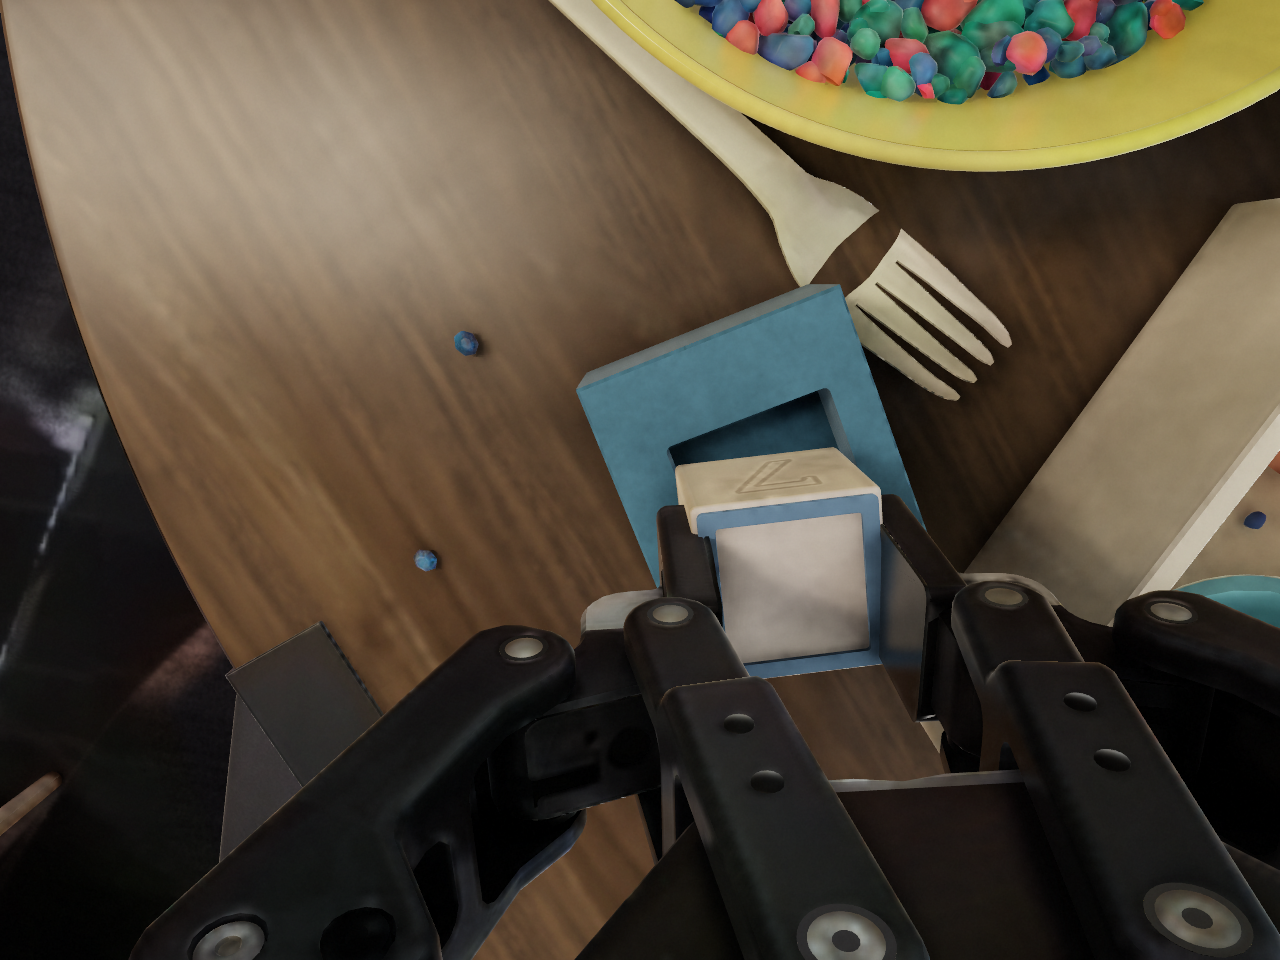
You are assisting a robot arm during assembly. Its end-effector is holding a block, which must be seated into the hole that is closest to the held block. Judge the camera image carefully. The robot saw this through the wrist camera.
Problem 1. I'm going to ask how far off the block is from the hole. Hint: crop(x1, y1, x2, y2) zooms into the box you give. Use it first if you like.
crop(470, 280, 970, 780)
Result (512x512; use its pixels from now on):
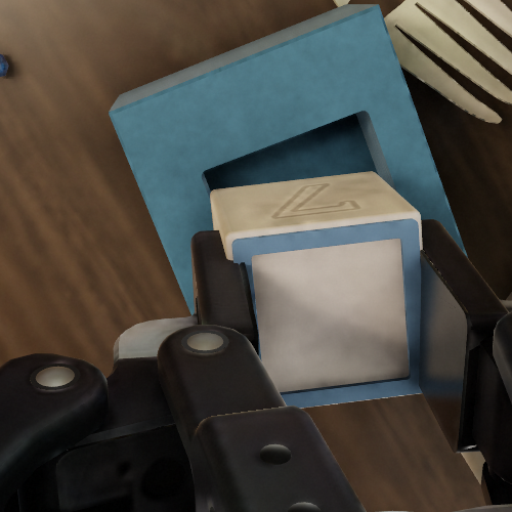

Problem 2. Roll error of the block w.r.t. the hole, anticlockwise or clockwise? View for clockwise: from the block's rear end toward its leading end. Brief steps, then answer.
Across its leading end, its midline runs from (217, 270) to (381, 249)
Matched to the hole, that would run from (222, 289) to (376, 229)
So it's rolled about 15° clockwise
=> clockwise

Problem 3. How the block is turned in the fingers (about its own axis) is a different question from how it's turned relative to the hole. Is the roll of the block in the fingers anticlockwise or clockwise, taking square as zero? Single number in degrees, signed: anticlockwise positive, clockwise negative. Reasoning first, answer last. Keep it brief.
Across its leading end, its midline runs from (217, 270) to (381, 249)
Square in the fingers, that would run from (217, 264) to (381, 255)
So it's rolled about 4° anticlockwise
=> 4

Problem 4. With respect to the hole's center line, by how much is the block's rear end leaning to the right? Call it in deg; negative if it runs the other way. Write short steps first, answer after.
Leading end at (299, 259)
30 mm back along its center line: (333, 317)
If it were straight, that would be at (322, 308)
The difference has a component of 11.9 px to the right
At about 6.56 px/mm, that's 11.9 / 6.56 = 1.8 mm
Its rear end leans asin(1.8 / 30) = 3° that way, so its leading end points to the left
=> 3

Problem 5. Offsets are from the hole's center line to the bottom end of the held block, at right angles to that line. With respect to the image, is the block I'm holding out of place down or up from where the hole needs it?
down

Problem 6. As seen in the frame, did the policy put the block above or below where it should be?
Below

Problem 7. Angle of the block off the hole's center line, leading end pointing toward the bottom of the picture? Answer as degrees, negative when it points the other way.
-3

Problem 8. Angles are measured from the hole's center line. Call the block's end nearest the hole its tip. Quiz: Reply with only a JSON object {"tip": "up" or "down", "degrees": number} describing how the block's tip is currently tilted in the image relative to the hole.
{"tip": "up", "degrees": 3}

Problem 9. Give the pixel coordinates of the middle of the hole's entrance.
(313, 222)

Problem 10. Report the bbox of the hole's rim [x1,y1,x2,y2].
[199, 107, 425, 331]

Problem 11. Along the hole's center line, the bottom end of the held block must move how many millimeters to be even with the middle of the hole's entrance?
Hard to tell when looking along the axis: roughly 0 to 21 mm. A side view would settle it.

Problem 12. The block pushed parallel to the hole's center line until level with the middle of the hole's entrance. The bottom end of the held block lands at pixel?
(292, 245)
